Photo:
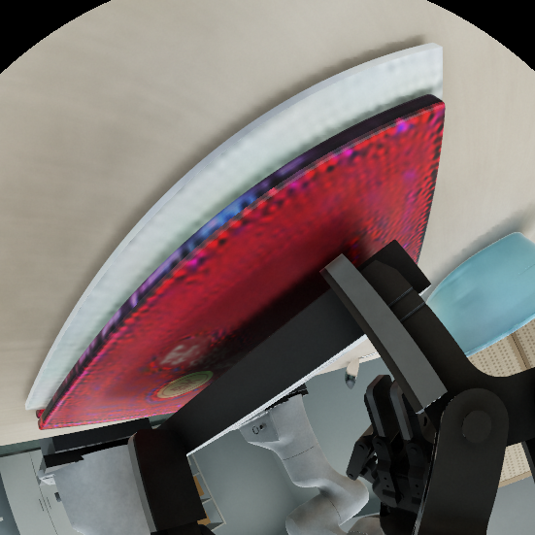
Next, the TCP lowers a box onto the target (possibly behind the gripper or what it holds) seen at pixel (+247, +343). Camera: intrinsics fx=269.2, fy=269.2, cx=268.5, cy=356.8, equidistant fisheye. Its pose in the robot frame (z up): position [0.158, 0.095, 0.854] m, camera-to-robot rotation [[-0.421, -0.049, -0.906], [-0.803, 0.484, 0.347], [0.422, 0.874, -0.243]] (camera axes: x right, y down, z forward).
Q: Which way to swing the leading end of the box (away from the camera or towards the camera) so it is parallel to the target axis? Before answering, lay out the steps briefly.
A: If it were straight, the box would be seen about 77° from end-on
It's seen about 82° from end-on
Its rear end leans 82 - 77 = 5° away from the camera, so its leading end points towards the camera
Answer: away

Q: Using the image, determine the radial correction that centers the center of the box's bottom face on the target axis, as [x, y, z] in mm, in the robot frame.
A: [1.8, 8.4, 0.0]

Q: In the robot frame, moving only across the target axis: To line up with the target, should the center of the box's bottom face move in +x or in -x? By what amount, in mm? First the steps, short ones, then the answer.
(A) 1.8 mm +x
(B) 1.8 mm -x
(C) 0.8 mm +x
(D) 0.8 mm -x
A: Move right ≈ -8.4 mm, along [-0.38, -0.93, 0.00]
Move away from the camera ≈ 1.5 mm, along [-0.93, 0.38, 0.00]
x: -8.4 × -0.38 + 1.5 × -0.93 = 1.8 mm
Answer: A

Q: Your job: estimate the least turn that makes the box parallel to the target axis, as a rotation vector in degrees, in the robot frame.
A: [-6, 7, 0]

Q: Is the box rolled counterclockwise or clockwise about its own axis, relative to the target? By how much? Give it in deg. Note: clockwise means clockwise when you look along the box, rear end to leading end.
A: 3° counterclockwise

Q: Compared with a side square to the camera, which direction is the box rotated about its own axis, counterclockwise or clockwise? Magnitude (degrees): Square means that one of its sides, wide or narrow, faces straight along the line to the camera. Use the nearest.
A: 22° counterclockwise

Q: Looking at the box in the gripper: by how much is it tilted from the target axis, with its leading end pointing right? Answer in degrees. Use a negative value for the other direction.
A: -8

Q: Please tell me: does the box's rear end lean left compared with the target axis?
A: no

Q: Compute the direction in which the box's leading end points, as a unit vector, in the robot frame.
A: [0.12, 0.10, -0.99]
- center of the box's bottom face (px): [273, 361]
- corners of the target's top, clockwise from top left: [38, 431], [447, 99], [416, 280], [198, 409]
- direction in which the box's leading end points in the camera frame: [-0.55, -0.82, 0.16]
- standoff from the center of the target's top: 15.7 mm
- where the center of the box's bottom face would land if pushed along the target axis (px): [260, 335]
